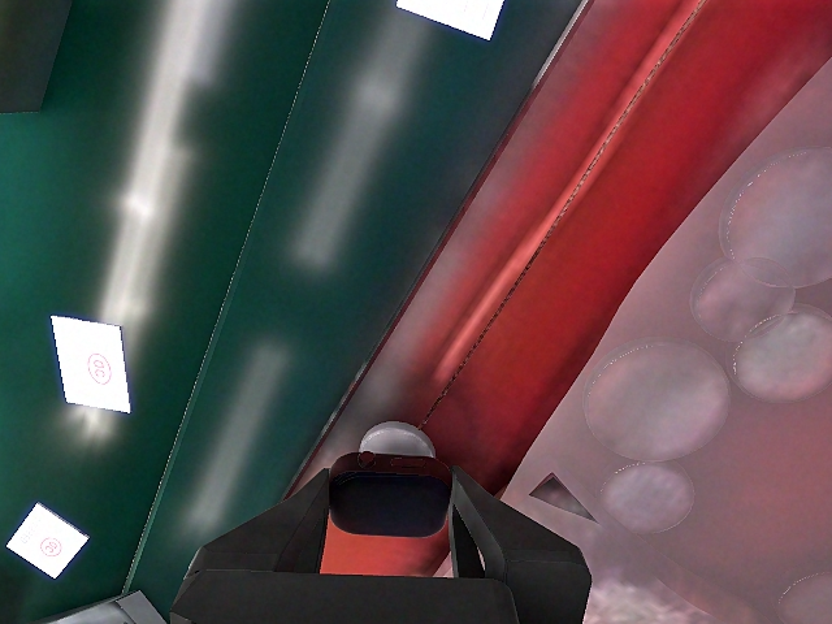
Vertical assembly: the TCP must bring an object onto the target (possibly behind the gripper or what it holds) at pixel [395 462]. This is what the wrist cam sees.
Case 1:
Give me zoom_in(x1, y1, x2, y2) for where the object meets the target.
zoom_in(310, 390, 470, 550)
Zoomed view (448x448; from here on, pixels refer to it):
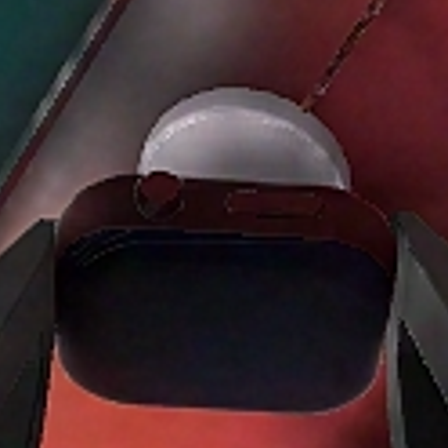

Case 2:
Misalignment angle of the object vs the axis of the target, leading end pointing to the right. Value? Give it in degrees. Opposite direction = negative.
-9

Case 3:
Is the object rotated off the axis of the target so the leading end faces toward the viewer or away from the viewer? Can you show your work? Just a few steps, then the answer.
If it were straight, the object would be seen about 41° from end-on
It's seen about 54° from end-on
Its back end leans 54 - 41 = 13° away from the viewer, so its leading end points toward the viewer
Answer: toward
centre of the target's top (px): x=239, y=202
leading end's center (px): x=225, y=257
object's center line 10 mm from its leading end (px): x=221, y=324
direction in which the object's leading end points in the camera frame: [0.02, -0.60, 0.80]
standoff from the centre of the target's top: 9.4 mm
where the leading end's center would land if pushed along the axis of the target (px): x=237, y=211
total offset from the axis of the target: 1.7 mm
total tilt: 16°
